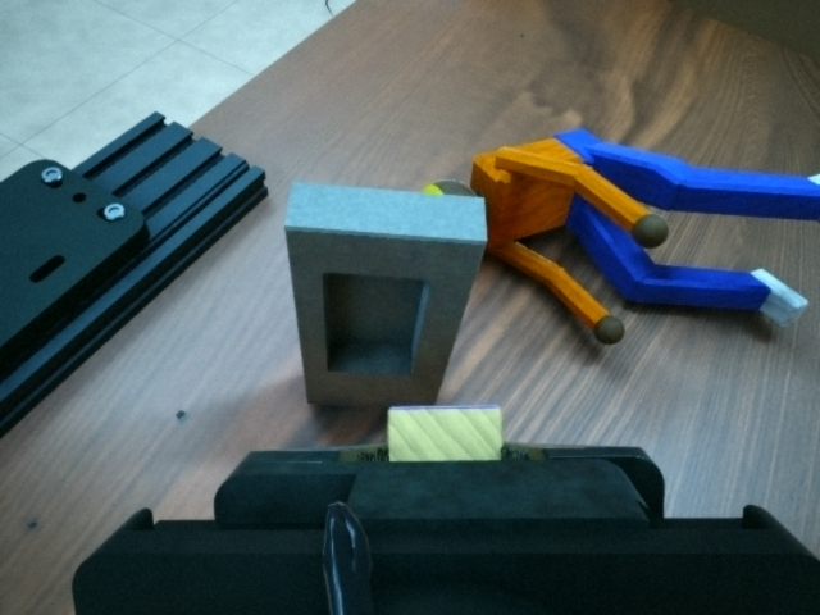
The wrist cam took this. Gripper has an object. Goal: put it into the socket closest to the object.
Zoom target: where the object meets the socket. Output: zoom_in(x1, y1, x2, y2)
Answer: zoom_in(250, 140, 660, 550)
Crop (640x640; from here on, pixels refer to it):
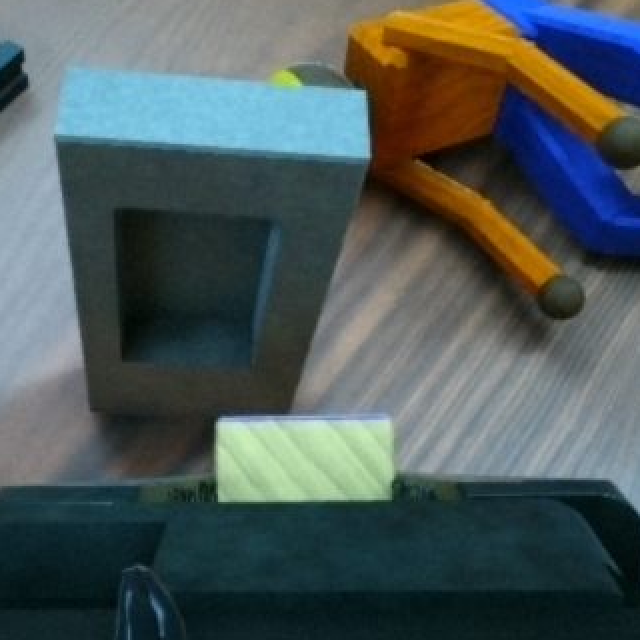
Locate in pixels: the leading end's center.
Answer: (307, 455)
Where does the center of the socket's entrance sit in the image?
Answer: (191, 299)
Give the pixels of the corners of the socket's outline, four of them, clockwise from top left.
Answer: (112, 206), (283, 218), (251, 369), (121, 361)
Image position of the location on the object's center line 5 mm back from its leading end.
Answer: (307, 479)
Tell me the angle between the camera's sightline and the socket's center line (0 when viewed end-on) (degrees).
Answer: 59°
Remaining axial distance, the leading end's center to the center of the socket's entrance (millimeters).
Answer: 32.6 mm
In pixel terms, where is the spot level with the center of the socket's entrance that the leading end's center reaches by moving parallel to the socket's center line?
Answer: (305, 319)
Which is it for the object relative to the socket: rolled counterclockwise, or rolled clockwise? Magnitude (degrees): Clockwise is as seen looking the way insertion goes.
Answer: Counterclockwise, 10°
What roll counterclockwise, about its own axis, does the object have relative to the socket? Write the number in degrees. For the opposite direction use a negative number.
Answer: 10
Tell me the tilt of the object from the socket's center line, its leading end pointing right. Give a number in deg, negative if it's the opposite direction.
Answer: -1
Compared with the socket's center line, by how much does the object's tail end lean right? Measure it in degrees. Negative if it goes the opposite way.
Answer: 1
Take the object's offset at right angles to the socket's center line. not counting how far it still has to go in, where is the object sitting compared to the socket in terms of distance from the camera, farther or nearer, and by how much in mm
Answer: farther, 7.8 mm
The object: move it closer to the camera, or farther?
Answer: Closer
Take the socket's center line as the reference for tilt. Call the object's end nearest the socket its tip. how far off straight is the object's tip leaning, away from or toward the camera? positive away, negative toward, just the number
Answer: -8°
